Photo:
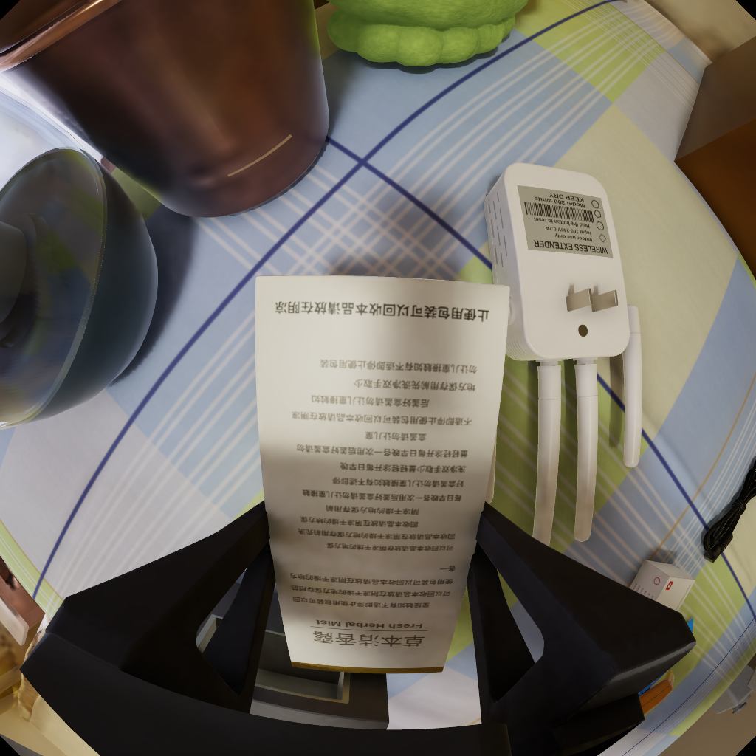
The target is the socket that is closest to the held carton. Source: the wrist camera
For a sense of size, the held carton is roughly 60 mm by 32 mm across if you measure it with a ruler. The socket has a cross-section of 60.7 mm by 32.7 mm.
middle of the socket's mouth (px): (271, 658)
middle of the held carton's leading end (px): (368, 644)
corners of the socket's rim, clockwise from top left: (215, 617), (346, 647), (342, 700), (188, 662)
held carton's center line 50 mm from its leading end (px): (371, 562)
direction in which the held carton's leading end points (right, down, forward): [-0.04, 0.98, 0.20]
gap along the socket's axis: 9 mm
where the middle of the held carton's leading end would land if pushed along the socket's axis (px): (364, 657)
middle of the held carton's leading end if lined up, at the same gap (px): (272, 644)
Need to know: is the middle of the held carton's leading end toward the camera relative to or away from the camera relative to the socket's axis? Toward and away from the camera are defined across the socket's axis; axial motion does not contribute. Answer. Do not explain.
away
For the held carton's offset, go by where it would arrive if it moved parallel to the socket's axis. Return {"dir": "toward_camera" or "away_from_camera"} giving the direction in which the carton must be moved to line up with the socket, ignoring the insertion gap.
{"dir": "toward_camera"}
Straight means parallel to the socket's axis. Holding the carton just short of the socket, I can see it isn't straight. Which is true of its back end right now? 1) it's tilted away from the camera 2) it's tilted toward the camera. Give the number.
2
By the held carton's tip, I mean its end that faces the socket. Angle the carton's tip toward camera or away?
toward
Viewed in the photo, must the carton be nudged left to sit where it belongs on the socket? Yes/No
Yes
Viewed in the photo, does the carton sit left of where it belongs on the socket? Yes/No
No
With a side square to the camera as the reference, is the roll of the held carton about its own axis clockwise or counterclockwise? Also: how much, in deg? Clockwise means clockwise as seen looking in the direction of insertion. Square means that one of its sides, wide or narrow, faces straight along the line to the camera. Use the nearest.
0°
